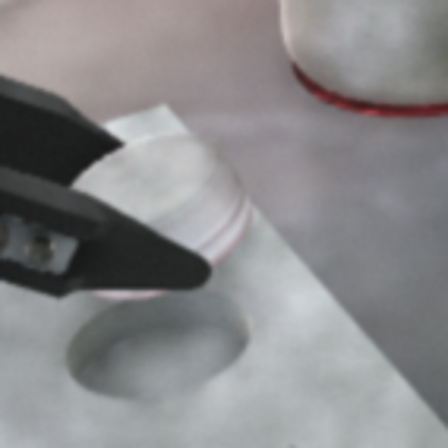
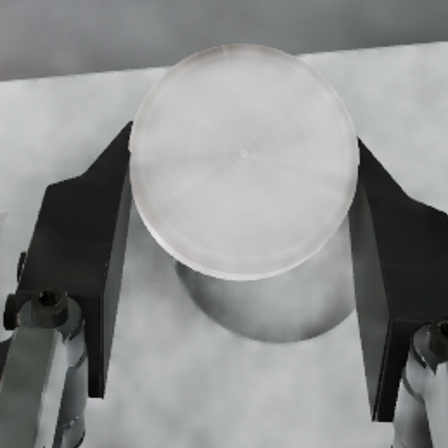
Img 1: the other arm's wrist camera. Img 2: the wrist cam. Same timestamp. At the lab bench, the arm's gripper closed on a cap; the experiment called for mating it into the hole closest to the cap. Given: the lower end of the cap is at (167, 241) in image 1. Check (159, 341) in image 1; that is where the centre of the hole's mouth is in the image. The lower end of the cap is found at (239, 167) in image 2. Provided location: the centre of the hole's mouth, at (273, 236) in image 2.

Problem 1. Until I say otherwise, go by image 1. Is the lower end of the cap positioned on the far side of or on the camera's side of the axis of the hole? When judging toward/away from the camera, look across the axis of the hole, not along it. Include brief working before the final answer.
Image 1: lower end at (167, 241), hole at (159, 341)
Image 2: lower end at (239, 167), hole at (273, 236)
Let g be the gap along the axis, d the offset away from image 1's camera, and s the offset to the right in image 1
s ≈ 5.8 mm
In image 1 it looks 22.8 mm out along the axis: 0.82 g + 0.57 d = 22.8
In image 2 it looks -10.7 mm across the axis (right is positive): -0.97 d - 0.24 s = -10.7
Solving: g = 21.1 mm, d = 9.6 mm
So: Far side

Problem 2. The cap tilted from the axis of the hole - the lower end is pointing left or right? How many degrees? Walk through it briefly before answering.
Lower end at (167, 241)
10 mm back along its center line: (152, 209)
If it were straight, that would be at (162, 206)
The difference has a component of 10.1 px left
At about 4.36 px/mm, that's 10.1 / 4.36 = 2.3 mm
Its top leans asin(2.3 / 10) = 13° that way, so its lower end points right
So: Right, 13°

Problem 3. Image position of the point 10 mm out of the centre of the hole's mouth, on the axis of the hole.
(153, 307)

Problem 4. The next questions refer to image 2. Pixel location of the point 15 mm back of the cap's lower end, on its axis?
(243, 156)

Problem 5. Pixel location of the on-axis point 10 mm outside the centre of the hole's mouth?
(278, 221)

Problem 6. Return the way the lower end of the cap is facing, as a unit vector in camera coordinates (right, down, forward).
[0.03, 0.30, 0.95]

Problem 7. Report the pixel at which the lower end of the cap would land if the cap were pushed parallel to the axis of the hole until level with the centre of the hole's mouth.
(231, 203)

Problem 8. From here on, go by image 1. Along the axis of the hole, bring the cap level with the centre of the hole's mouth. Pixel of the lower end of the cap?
(179, 314)

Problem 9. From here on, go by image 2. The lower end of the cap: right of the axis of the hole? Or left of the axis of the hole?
Left

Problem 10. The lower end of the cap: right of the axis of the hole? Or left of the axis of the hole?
Left
